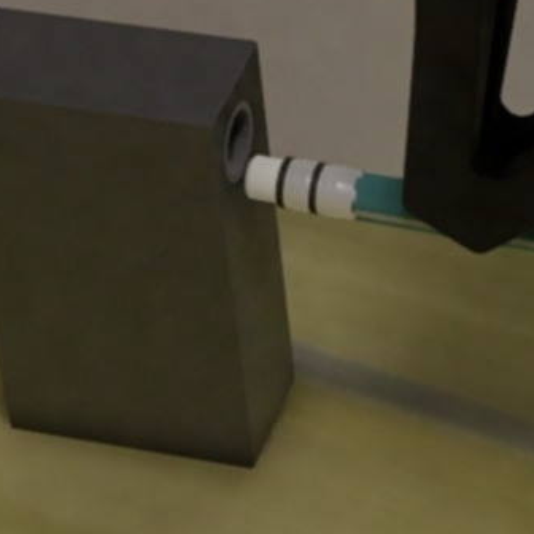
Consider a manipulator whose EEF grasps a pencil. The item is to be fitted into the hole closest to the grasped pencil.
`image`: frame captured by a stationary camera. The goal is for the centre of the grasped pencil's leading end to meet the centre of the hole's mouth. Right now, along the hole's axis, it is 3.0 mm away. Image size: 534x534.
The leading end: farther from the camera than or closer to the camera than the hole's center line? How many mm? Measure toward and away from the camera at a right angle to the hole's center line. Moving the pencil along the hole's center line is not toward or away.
closer, 1.3 mm
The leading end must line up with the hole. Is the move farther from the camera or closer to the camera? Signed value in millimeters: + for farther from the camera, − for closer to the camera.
1.3
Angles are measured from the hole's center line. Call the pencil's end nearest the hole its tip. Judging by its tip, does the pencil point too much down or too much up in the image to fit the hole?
up
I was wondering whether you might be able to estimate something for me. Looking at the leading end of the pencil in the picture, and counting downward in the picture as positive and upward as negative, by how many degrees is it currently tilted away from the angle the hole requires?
-2°
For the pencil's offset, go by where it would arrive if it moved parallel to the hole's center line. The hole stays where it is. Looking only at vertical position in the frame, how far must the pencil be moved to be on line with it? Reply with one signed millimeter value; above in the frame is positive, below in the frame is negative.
+4.8 mm
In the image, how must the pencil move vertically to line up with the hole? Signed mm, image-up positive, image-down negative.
+4.8 mm
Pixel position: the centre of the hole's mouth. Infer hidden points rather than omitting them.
[238, 142]
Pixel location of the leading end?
[250, 176]
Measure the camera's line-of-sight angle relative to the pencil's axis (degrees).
74 degrees
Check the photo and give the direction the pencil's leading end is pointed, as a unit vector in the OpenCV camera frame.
[-0.96, -0.18, 0.21]
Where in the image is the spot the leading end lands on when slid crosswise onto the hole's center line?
[257, 144]
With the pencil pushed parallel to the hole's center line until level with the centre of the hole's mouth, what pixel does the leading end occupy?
[231, 173]
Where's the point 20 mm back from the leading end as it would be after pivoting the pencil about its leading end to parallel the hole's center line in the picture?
[377, 194]
